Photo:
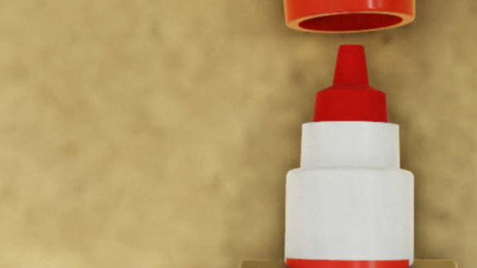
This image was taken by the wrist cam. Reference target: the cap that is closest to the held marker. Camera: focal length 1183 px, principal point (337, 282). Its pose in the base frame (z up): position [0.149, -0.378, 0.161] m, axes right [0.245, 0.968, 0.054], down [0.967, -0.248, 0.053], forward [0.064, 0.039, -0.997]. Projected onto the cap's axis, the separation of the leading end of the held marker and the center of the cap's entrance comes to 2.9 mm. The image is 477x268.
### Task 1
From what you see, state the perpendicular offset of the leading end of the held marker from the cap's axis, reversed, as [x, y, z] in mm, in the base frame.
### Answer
[0.0, 0.0, 0.5]
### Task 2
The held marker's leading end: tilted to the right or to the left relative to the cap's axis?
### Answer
Right
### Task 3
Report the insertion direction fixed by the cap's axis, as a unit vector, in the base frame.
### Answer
[-0.98, 0.20, 0.00]
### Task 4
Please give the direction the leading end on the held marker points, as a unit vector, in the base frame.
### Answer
[-0.97, 0.25, 0.00]
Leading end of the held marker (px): (351, 46)
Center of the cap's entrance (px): (350, 22)
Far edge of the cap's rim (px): (350, 30)
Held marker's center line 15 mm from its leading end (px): (350, 164)
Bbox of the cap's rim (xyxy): [297, 12, 403, 31]
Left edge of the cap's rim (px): (297, 25)
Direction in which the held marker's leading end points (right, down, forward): [0.01, -1.00, -0.05]
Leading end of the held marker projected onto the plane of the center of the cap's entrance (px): (350, 23)
